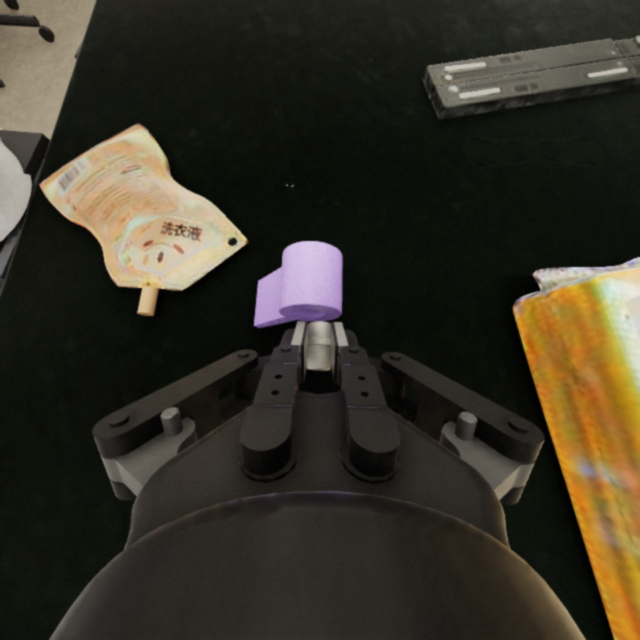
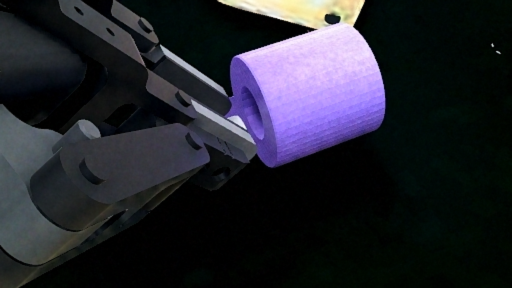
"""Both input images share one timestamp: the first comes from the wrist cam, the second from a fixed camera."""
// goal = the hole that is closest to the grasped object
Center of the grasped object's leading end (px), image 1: (320, 323)
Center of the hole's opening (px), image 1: (310, 313)
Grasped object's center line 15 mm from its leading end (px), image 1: (319, 346)
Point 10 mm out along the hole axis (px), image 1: (309, 328)
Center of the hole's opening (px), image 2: (252, 113)
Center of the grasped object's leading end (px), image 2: (244, 135)
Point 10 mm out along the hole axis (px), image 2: (226, 122)
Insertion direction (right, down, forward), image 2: [0.91, -0.33, 0.24]
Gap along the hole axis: 6 mm
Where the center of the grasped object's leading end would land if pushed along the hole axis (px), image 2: (260, 129)
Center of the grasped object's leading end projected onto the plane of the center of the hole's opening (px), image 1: (320, 314)
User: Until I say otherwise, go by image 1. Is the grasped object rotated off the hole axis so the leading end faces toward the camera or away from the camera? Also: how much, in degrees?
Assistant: 0.8 deg away
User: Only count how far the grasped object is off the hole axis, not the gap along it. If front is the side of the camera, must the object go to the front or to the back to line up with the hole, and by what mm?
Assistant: To the front, 2 mm.
